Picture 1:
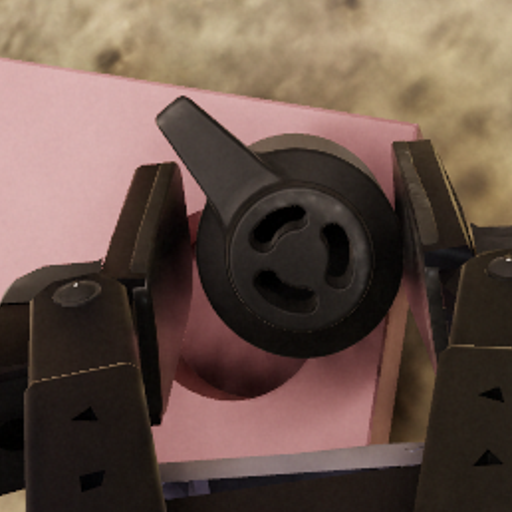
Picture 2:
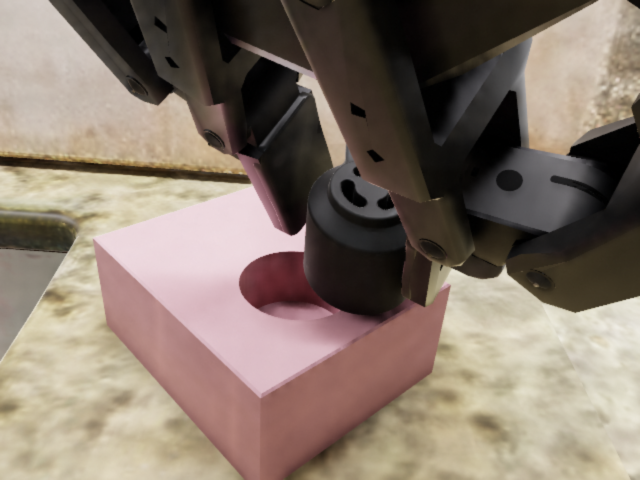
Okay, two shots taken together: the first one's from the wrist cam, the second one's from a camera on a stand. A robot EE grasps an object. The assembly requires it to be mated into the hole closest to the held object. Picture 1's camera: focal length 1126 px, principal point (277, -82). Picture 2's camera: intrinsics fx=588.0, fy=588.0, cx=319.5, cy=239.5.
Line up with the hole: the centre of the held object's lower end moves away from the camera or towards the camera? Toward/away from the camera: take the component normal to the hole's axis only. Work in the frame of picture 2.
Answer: Towards
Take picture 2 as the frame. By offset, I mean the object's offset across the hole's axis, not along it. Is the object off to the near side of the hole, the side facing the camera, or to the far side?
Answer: far
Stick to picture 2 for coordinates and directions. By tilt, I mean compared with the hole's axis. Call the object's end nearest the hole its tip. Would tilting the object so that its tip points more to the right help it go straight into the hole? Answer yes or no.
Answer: yes
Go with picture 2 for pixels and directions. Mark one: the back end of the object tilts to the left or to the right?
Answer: right
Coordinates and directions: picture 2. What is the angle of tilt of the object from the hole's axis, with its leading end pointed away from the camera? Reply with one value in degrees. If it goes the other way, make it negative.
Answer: 18
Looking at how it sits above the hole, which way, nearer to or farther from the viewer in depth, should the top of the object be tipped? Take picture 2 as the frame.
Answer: Away from the viewer
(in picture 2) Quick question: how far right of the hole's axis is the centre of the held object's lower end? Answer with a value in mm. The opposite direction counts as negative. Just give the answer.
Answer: 16.7
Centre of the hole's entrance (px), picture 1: (230, 299)
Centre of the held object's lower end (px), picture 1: (297, 224)
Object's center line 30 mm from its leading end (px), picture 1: (303, 255)
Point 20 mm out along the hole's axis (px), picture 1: (201, 292)
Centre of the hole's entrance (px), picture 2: (297, 282)
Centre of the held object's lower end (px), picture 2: (358, 267)
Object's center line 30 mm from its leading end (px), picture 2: (373, 190)
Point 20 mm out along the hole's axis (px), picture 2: (300, 219)
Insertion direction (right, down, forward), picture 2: [-0.06, 0.85, 0.52]
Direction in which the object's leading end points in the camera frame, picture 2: [-0.07, 0.65, 0.76]
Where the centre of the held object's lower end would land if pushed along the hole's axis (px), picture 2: (357, 281)
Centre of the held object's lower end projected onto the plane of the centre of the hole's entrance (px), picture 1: (301, 227)
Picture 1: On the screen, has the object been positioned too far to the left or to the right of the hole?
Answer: It has been positioned too far to the right.
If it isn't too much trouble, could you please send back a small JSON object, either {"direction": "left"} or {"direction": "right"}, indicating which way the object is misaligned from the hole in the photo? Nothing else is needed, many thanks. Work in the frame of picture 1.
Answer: {"direction": "right"}
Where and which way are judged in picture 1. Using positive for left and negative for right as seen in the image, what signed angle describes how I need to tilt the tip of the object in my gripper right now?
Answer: -11°
